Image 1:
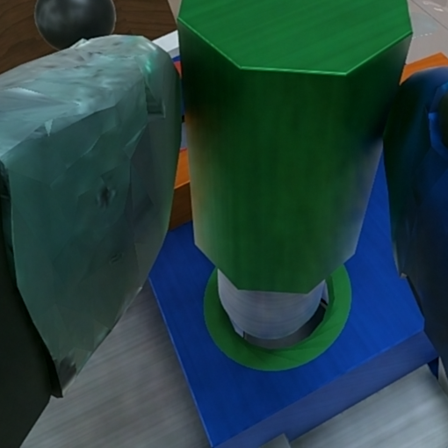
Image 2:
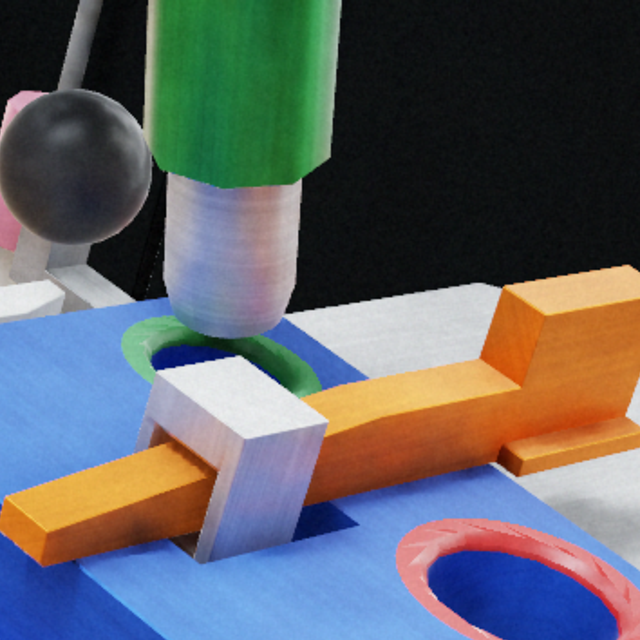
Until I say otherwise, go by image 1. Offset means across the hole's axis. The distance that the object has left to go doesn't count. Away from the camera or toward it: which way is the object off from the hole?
toward
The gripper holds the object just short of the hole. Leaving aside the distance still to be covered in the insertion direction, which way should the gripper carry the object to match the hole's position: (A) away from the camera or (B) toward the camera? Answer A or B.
A
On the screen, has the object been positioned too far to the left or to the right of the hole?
It has been positioned too far to the left.
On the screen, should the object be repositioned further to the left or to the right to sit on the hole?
It should be repositioned further to the right.
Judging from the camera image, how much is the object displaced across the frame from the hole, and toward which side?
1.4 mm toward the left
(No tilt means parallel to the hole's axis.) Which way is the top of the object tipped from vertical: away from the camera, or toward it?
toward
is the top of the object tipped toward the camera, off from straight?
yes
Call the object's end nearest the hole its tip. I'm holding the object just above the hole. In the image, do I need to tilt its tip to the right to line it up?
Yes
